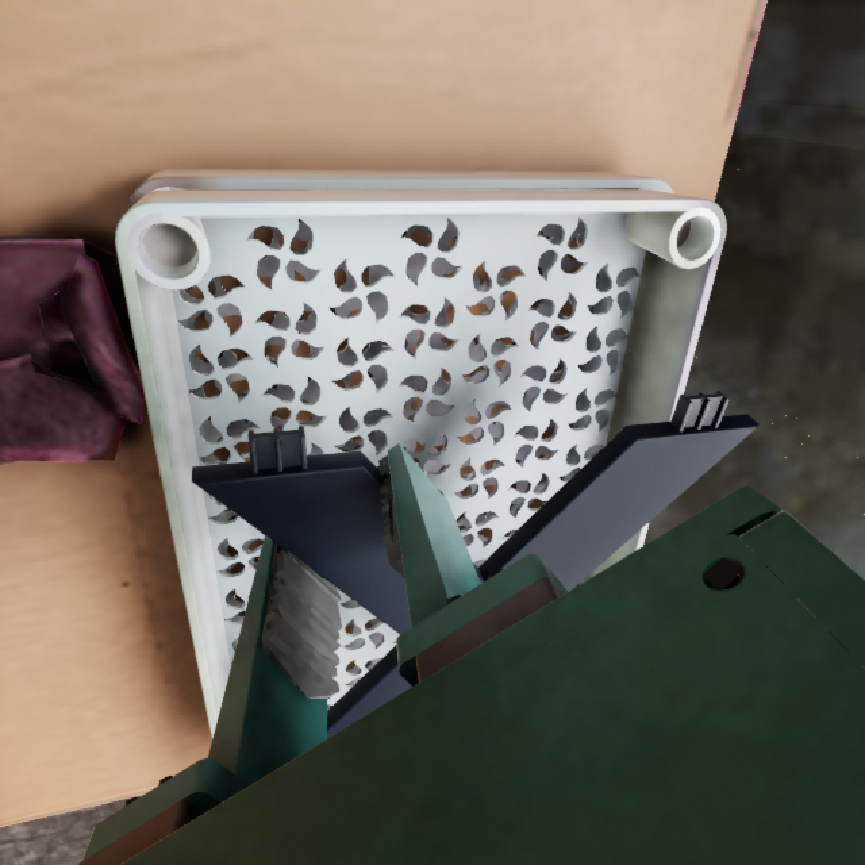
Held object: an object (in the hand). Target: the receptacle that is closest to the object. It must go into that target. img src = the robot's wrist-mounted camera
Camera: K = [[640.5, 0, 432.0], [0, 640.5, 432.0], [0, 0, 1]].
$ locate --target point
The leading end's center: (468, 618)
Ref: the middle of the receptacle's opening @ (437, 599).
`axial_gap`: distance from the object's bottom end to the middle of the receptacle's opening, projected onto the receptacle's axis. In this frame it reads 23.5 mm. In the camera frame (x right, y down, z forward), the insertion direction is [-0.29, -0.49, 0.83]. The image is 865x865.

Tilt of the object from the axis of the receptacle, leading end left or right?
right

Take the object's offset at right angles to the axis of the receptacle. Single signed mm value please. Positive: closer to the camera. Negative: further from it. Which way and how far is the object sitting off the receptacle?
11.3

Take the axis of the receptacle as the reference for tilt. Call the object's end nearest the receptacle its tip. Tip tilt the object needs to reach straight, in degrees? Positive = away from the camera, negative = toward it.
+5.5°

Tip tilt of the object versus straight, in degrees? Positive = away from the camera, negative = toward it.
-5.5°

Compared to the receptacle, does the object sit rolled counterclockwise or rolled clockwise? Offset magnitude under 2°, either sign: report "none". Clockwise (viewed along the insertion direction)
none

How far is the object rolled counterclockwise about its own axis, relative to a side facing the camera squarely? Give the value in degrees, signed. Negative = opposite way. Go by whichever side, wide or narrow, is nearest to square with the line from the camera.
-18.3
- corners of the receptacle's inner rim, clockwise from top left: (124, 215), (725, 209), (577, 771), (243, 862)
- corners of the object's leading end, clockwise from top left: (186, 431), (757, 384), (613, 714), (254, 791)
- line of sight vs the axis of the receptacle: 47.7°
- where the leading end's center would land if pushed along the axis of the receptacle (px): (447, 571)
